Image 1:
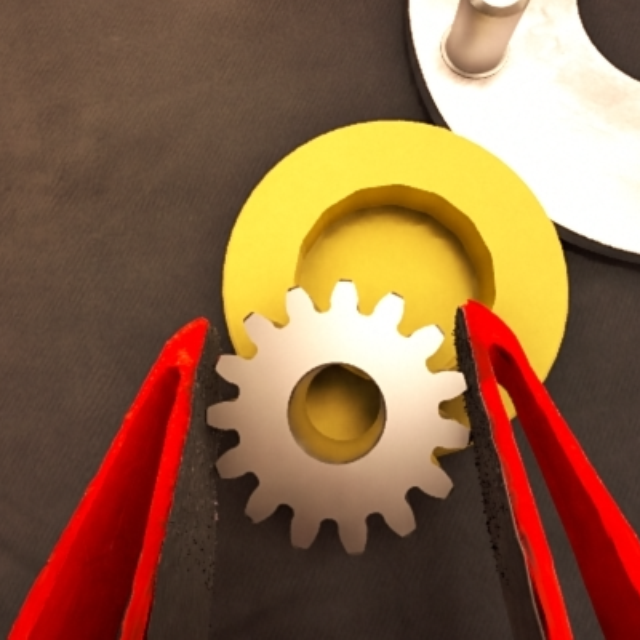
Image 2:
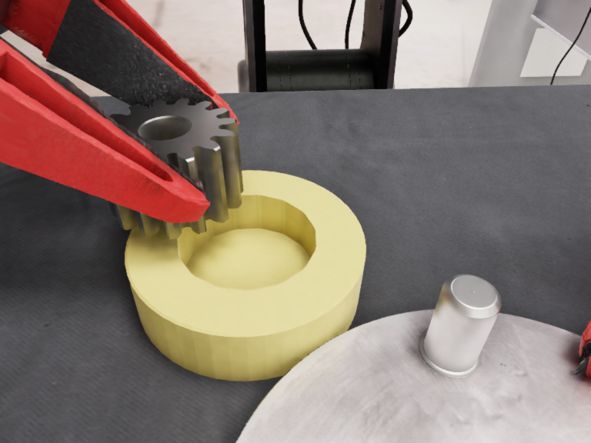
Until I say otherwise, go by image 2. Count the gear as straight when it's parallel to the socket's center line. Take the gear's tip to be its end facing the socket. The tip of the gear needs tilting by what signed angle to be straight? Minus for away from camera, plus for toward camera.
-3°
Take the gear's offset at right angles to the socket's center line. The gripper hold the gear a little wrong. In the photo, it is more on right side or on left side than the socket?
Left side
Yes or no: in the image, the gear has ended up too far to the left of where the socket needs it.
Yes
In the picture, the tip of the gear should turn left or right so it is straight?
left
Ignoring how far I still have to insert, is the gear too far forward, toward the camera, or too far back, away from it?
It's too far back.
